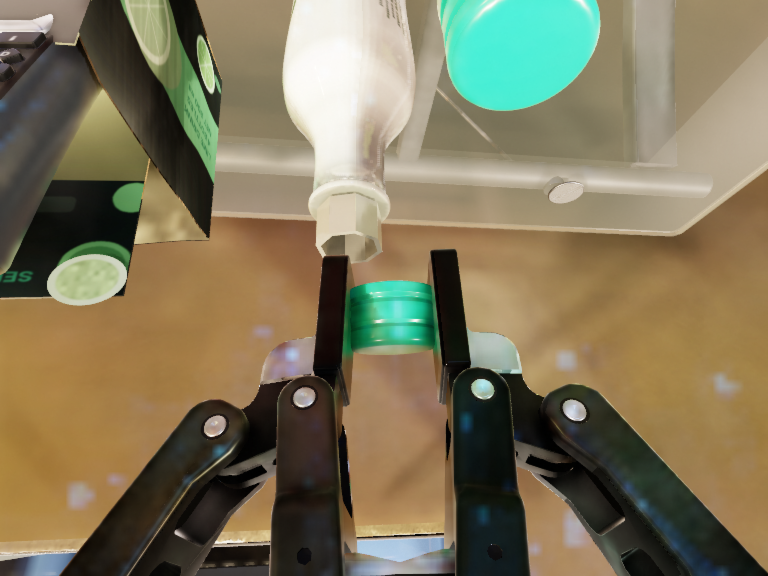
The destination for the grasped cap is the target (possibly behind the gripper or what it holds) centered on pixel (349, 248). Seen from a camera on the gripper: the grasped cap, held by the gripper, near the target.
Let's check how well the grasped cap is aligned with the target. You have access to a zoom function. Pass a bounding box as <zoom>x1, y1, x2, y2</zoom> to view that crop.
<zoom>270, 170, 480, 380</zoom>
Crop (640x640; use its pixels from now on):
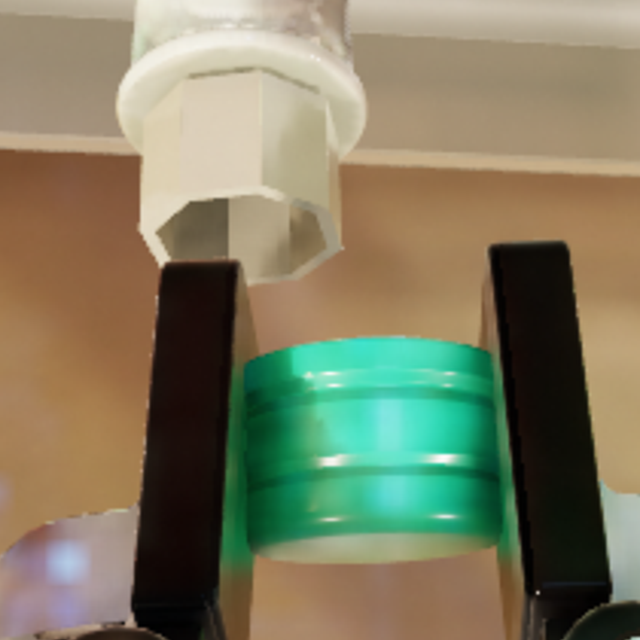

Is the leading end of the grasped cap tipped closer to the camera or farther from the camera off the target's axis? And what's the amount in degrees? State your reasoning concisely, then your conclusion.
If it were straight, the grasped cap would be seen about 65° from end-on
It's seen about 76° from end-on
Its back end leans 76 - 65 = 11° farther from the camera, so its leading end points closer to the camera
=> Closer, 11 degrees

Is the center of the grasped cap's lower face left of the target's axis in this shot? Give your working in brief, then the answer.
Leading end at (368, 372), target at (241, 239)
Gap along the axis ≈ 15.9 mm
Pushed straight on, it lands at (362, 226)
Its miss has a component of 120.8 px right
Scale that way ≈ 10.02 px/mm
Offset = 120.8 / 10.02 = 12.1 mm
=> No

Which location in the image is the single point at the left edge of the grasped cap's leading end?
(232, 376)

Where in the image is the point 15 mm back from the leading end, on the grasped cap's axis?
(375, 530)

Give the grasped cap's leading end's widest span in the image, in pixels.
270 px

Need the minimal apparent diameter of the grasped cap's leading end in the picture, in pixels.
67 px

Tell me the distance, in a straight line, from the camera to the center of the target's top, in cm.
14.0 cm

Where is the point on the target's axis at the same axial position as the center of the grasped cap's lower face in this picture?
(241, 384)

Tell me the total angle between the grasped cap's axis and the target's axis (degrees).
10 degrees
